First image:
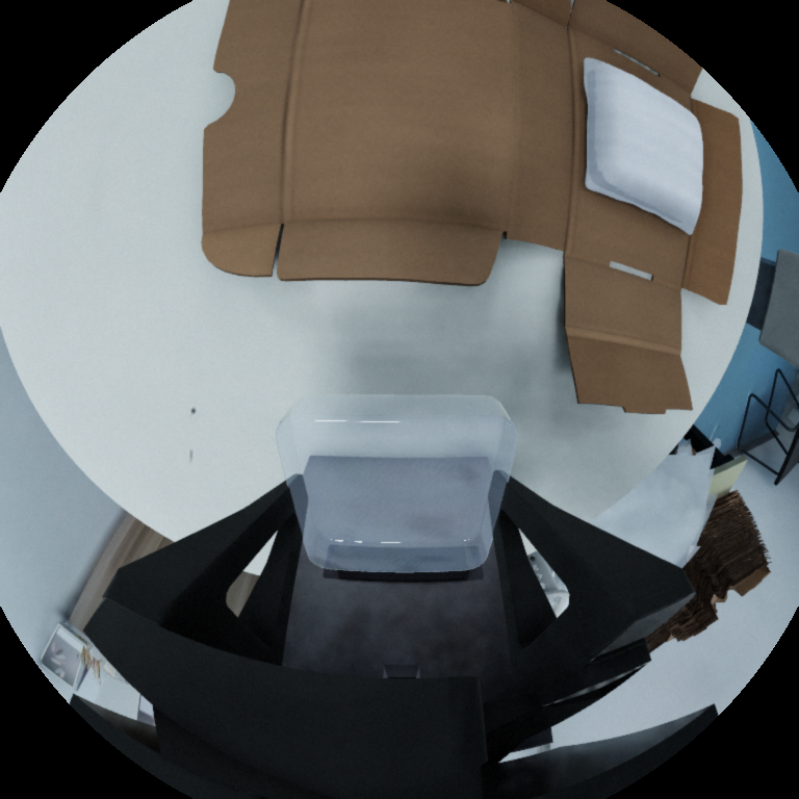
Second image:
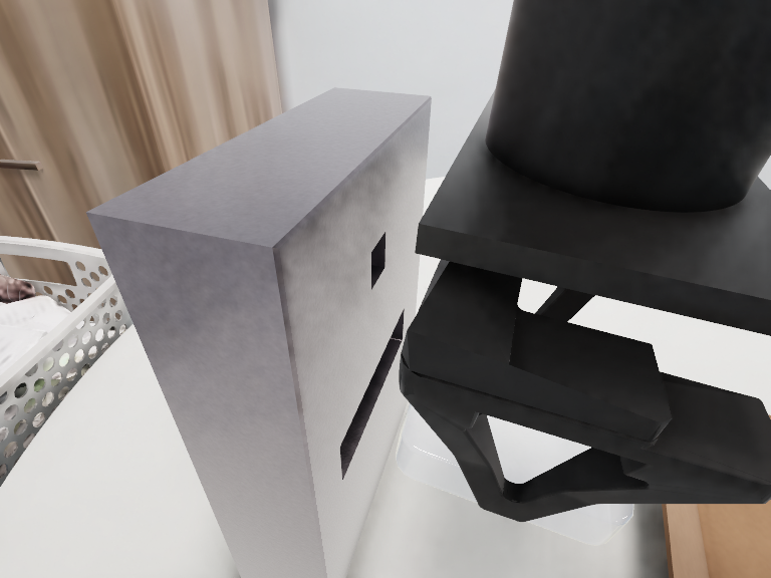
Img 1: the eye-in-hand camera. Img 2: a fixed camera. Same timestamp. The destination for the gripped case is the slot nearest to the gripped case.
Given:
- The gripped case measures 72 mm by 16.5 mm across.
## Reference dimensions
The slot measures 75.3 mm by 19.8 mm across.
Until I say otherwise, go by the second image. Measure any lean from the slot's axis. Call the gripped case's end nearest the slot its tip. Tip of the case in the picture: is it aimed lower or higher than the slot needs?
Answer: higher

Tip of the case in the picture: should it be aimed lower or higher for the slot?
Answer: lower

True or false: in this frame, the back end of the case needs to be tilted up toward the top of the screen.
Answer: True

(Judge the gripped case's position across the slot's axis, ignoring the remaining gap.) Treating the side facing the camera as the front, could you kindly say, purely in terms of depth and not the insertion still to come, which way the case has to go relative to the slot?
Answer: Toward the back

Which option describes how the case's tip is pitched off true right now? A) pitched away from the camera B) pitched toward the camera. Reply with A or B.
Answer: B

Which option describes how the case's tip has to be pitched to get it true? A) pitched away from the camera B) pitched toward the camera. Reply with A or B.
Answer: A

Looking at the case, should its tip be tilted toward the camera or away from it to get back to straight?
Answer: away

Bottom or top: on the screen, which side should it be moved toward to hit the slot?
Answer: bottom

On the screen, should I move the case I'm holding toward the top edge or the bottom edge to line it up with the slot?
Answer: bottom
